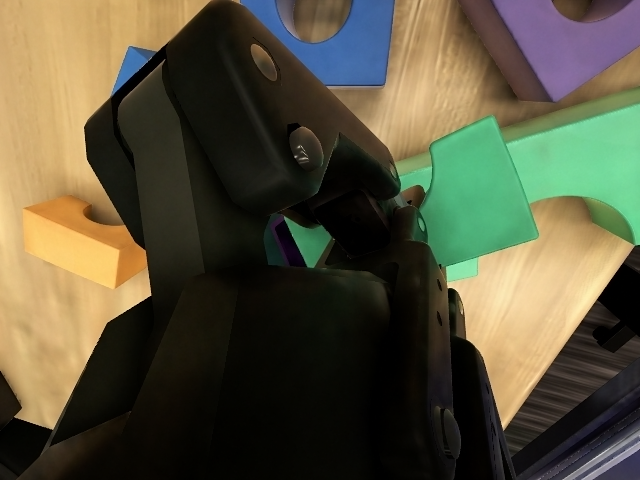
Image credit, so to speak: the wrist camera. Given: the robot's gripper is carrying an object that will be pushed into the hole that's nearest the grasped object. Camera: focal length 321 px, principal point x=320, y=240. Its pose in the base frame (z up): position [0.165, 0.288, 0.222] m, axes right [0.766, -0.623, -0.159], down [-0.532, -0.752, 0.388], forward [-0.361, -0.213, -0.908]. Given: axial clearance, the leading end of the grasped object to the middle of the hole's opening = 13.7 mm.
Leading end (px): x=319, y=245
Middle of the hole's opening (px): x=308, y=247
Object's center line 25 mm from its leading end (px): x=370, y=225
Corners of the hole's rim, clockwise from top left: x=274, y=228, x=310, y=198, x=334, y=263, x=306, y=304
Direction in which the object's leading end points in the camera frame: [-0.83, 0.33, 0.45]
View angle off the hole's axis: 59°
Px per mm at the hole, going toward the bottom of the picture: 2.0
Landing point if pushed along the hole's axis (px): x=293, y=250
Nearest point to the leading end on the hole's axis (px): x=332, y=243

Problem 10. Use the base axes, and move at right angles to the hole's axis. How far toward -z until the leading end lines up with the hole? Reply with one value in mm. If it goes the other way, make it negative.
12

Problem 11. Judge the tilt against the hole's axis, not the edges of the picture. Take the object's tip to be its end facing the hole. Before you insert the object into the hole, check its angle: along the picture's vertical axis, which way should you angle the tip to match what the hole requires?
Up

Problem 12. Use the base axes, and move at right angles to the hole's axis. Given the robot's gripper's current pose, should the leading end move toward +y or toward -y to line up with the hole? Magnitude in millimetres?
6 mm -y

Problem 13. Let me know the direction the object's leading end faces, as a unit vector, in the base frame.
[-0.97, 0.17, -0.15]

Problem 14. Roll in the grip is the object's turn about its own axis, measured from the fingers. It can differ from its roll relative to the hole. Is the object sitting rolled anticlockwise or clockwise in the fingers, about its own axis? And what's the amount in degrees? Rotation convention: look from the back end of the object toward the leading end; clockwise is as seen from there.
10° clockwise

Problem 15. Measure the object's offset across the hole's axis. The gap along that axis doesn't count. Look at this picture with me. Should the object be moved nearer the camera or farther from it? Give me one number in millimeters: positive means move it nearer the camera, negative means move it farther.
-14 mm

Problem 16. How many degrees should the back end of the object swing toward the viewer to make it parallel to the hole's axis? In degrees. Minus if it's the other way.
1

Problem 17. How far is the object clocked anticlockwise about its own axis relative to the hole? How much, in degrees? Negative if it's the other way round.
-8

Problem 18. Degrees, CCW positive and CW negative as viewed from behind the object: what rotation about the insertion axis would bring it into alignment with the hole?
8°

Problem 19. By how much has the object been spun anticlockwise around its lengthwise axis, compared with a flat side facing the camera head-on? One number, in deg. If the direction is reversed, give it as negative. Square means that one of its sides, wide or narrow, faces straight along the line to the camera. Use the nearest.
8

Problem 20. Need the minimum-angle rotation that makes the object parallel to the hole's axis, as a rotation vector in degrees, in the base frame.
[0, -5, -9]
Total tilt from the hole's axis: 10°
